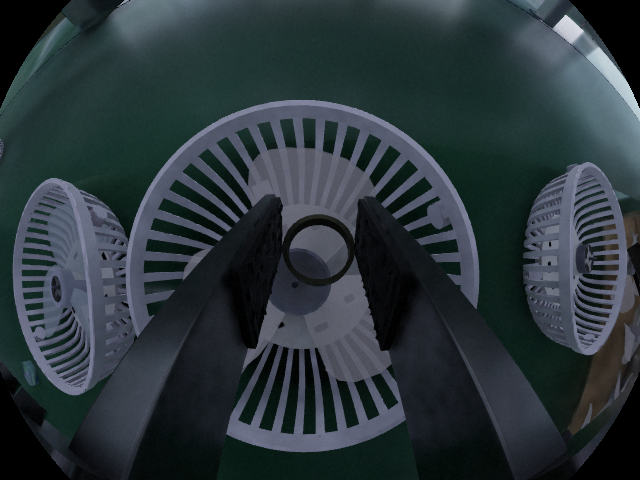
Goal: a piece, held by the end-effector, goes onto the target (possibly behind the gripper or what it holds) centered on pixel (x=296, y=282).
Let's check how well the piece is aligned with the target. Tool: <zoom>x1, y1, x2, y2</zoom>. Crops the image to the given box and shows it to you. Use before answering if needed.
<zoom>240, 150, 450, 360</zoom>
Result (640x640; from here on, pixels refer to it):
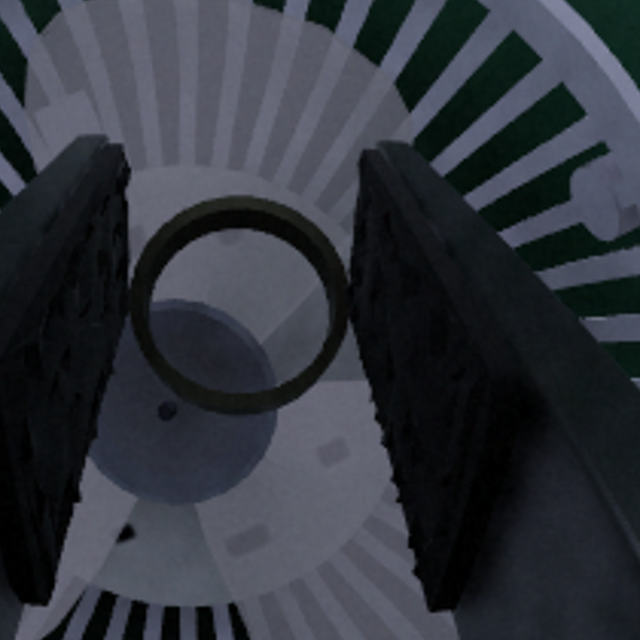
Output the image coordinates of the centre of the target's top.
(173,404)
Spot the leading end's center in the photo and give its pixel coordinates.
(239,312)
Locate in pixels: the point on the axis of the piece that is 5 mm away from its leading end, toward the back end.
(239,302)
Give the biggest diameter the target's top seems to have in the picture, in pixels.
202 px
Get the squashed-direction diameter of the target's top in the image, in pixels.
197 px
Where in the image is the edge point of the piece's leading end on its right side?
(342,312)
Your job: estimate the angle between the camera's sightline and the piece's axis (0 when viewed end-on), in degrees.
15.2°
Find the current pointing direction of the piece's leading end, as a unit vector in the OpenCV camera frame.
[-0.02, 0.31, 0.95]
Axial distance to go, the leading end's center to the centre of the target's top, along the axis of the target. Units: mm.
Unclear from nearly end-on: about 0 to 11 mm. A look from the side would settle it.
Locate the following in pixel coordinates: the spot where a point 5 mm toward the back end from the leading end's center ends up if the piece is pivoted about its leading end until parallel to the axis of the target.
(239,311)
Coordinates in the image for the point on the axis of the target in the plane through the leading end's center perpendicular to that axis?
(171,406)
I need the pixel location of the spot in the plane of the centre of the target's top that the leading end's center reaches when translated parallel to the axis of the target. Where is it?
(239,313)
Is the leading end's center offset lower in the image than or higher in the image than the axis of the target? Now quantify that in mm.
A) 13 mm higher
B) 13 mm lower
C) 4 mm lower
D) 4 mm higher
A
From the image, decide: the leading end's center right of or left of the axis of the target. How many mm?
right, 9 mm
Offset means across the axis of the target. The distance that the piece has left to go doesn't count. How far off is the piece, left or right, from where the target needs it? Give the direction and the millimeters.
9 mm right
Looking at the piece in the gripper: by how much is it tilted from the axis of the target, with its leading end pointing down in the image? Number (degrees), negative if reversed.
+13.3
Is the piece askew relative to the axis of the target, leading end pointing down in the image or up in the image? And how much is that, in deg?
down, 13.3°
